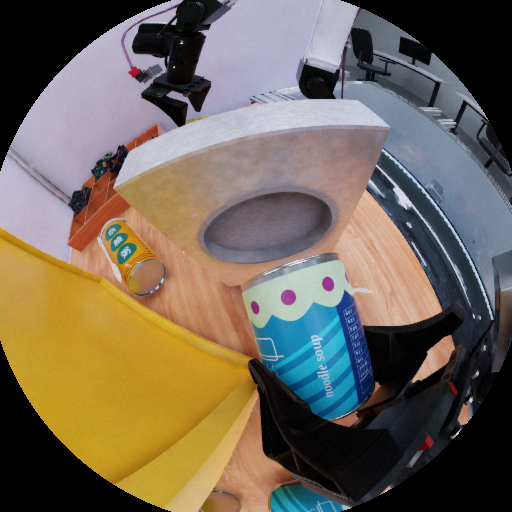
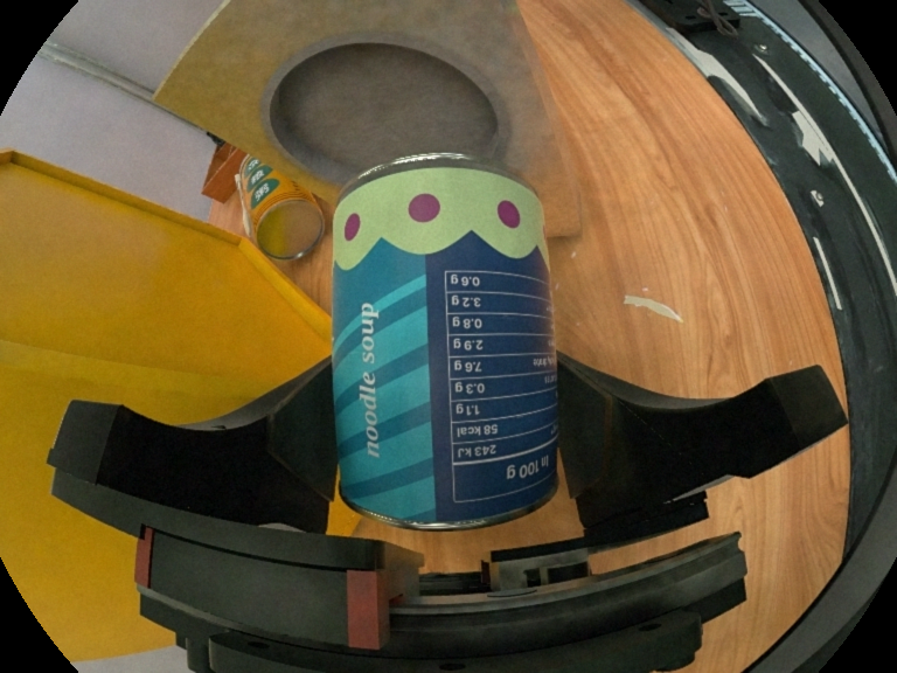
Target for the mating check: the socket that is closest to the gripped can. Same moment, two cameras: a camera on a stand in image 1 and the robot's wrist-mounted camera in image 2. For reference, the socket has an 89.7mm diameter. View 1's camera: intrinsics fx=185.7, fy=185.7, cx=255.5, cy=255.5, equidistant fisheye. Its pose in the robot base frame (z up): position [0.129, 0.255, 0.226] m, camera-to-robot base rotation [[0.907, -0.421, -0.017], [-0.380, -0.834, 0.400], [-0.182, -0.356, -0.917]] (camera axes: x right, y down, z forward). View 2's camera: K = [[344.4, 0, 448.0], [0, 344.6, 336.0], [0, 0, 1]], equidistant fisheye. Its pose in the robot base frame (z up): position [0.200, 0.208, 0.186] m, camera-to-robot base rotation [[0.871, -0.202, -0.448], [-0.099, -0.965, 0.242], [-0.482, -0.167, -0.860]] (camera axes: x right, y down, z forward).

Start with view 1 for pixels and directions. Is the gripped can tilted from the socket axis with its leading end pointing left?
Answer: Yes

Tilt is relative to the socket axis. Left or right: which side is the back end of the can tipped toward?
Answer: Right
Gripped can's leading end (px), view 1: [289, 272]
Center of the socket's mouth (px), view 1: [270, 236]
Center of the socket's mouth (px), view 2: [380, 135]
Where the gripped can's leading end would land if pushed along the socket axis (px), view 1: [284, 251]

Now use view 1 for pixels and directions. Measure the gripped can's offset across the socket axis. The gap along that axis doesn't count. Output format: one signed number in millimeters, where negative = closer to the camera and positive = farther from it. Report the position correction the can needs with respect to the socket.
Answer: -33.1
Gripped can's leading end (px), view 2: [438, 208]

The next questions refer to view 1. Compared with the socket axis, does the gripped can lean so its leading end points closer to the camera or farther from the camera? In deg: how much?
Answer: Closer, 7 deg
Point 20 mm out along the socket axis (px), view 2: [370, 175]
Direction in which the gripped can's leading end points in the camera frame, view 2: [-0.04, -1.00, 0.07]
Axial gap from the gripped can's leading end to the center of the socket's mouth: 18.8 mm
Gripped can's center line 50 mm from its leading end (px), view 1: [307, 330]
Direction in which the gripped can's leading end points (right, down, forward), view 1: [-0.27, -0.92, 0.28]
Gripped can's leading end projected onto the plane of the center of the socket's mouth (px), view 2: [442, 172]
